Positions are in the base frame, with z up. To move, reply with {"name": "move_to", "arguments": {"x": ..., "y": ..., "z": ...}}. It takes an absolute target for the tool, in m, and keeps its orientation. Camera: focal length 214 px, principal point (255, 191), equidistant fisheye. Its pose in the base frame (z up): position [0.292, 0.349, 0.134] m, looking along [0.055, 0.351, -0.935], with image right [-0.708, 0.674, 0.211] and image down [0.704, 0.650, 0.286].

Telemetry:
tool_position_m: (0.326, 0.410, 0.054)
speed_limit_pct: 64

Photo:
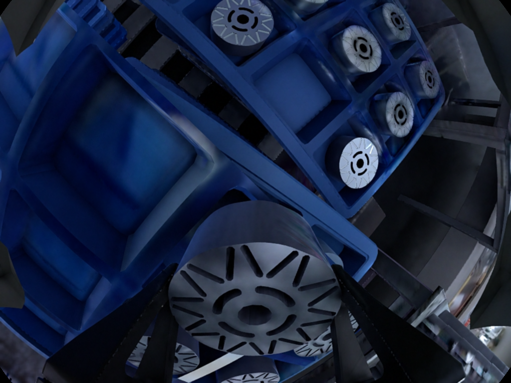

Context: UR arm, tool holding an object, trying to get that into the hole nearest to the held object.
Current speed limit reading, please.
64%
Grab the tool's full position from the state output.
(0.326, 0.410, 0.054)
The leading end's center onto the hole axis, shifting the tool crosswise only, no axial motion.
{"name": "move_to", "arguments": {"x": 0.350, "y": 0.427, "z": 0.054}}
